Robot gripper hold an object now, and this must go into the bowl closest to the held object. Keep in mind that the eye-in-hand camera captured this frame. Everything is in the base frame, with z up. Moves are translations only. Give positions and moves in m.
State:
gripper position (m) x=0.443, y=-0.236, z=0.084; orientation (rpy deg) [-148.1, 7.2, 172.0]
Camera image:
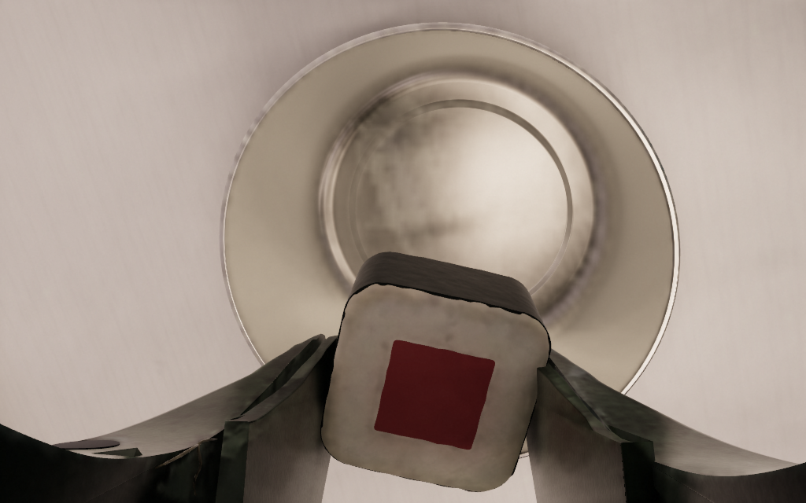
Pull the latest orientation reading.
[-148.1, 7.2, 172.0]

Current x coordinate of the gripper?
0.443

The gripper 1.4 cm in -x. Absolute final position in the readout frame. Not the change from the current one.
x=0.429, y=-0.236, z=0.084
